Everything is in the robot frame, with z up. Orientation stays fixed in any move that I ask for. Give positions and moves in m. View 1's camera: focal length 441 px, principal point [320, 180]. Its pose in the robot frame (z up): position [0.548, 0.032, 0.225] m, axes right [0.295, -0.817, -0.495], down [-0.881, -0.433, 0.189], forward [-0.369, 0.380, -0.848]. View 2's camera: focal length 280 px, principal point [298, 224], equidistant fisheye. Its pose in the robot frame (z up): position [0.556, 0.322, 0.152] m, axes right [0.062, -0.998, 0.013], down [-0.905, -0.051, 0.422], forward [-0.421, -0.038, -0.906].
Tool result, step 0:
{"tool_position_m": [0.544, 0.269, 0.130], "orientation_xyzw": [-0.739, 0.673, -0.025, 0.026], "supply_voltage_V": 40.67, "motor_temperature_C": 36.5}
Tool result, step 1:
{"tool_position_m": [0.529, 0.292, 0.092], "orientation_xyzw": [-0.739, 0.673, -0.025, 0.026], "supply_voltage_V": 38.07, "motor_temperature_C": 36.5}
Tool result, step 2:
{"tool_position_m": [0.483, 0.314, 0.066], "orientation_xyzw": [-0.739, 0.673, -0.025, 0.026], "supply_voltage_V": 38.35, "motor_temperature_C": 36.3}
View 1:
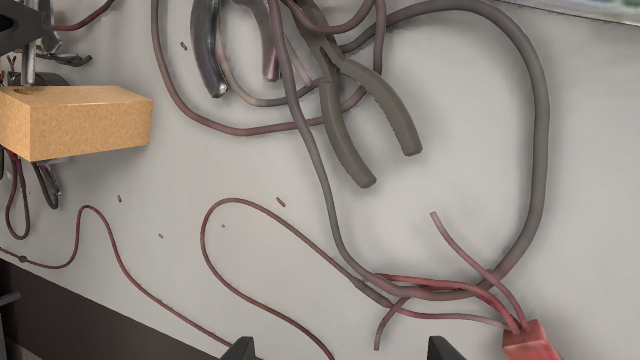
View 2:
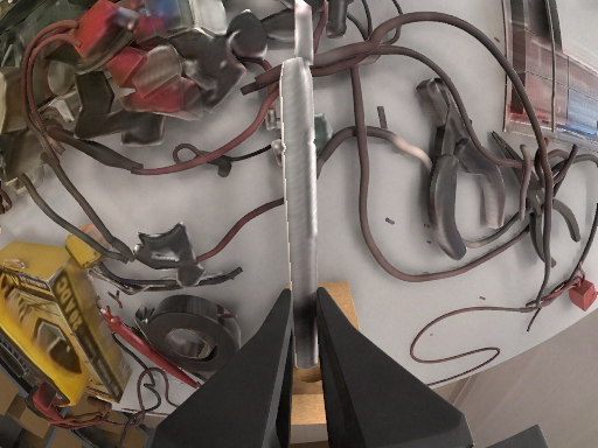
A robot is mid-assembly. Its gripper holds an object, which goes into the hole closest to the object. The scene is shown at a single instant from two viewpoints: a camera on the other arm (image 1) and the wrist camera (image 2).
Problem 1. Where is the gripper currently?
[0.483, 0.314, 0.066]
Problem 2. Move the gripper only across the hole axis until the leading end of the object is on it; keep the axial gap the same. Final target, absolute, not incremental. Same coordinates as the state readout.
[0.483, 0.312, 0.069]
